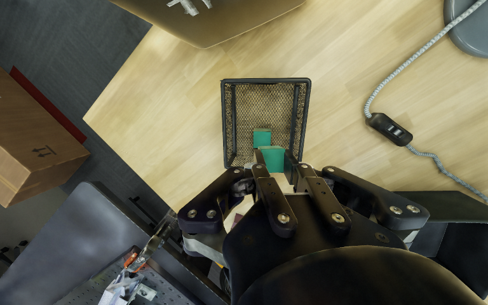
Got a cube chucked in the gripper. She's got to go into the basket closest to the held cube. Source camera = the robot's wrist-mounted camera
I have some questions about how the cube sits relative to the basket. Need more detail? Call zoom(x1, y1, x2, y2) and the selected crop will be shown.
zoom(140, 30, 380, 270)
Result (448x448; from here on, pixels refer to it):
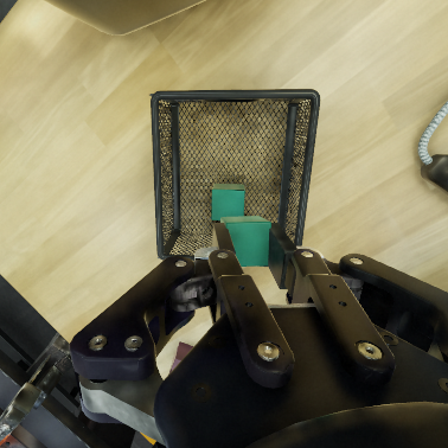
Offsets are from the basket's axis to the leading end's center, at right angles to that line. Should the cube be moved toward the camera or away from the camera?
toward the camera
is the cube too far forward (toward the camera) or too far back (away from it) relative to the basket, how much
too far back, 30.5 mm
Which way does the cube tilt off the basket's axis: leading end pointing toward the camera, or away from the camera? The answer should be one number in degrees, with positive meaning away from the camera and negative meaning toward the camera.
9
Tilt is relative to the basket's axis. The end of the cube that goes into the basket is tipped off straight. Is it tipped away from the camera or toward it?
away
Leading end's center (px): [239, 235]
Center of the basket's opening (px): [228, 185]
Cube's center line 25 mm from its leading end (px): [247, 245]
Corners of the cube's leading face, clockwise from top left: [220, 216], [260, 215], [258, 255], [219, 255]
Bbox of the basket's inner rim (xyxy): [156, 96, 312, 262]
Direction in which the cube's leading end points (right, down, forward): [-0.03, -0.18, 0.98]
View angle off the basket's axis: 11°
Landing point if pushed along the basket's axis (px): [239, 230]
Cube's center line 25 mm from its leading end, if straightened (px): [240, 251]
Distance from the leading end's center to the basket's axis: 31.3 mm
